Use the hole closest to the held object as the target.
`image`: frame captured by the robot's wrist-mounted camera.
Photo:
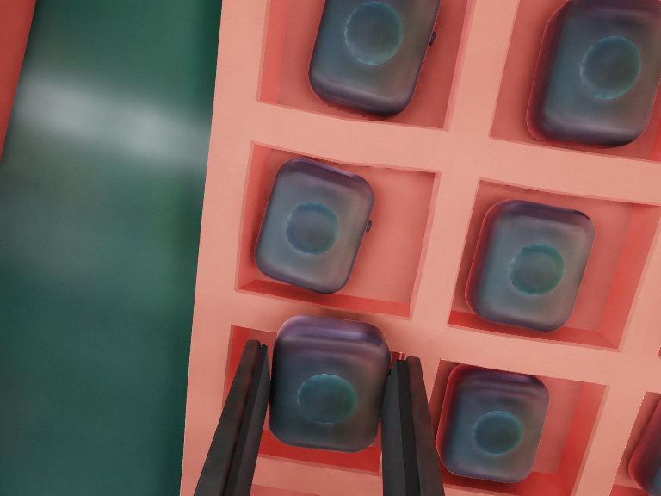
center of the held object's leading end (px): (328, 375)
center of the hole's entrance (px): (308, 402)
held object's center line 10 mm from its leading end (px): (327, 394)
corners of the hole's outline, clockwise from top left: (233, 325), (405, 353), (379, 476), (219, 448)
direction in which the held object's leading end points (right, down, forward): [0.04, -0.29, 0.95]
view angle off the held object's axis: 37°
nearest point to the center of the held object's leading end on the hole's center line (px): (305, 420)
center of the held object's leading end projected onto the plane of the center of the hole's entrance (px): (329, 361)
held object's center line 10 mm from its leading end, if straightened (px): (326, 391)
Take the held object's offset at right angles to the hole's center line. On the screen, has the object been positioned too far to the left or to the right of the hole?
It has been positioned too far to the right.
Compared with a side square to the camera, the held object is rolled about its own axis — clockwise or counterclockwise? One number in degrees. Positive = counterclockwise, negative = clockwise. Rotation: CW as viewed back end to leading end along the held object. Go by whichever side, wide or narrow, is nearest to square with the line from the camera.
-3
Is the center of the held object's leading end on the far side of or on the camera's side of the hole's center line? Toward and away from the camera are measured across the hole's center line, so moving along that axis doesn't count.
camera's side
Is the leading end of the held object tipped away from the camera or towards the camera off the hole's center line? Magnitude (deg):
8° towards
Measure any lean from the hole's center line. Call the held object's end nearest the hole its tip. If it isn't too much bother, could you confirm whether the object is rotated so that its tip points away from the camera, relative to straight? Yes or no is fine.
No
